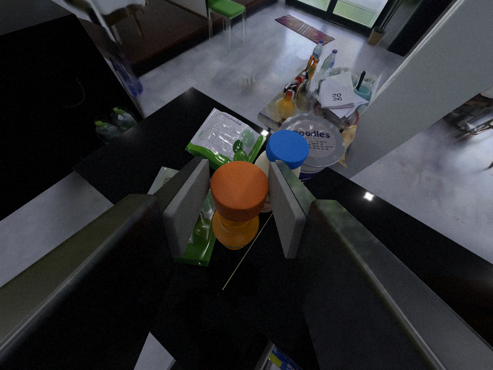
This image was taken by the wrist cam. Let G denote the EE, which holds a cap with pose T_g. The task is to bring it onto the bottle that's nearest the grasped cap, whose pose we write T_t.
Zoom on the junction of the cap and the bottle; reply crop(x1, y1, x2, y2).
crop(190, 150, 290, 250)
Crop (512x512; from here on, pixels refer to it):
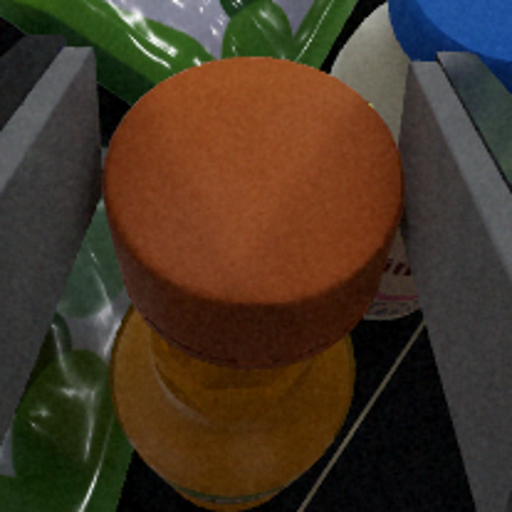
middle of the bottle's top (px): (236, 314)
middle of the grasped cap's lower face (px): (252, 244)
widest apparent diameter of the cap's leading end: 264 px
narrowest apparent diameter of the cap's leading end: 233 px
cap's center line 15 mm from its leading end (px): (255, 179)
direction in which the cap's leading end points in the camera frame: [-0.06, 0.53, 0.84]
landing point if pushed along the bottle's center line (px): (247, 302)
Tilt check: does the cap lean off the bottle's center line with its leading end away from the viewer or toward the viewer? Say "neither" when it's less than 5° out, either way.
toward
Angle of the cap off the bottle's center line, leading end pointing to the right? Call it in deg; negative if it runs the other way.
1
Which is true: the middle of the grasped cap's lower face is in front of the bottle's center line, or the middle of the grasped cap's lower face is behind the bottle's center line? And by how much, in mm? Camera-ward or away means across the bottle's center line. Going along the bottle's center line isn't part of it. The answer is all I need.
behind, 2 mm
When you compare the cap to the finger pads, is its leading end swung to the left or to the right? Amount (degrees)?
0°
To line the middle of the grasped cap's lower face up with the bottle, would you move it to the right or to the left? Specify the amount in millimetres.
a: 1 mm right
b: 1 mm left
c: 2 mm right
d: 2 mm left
d
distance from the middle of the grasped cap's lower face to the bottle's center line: 3 mm
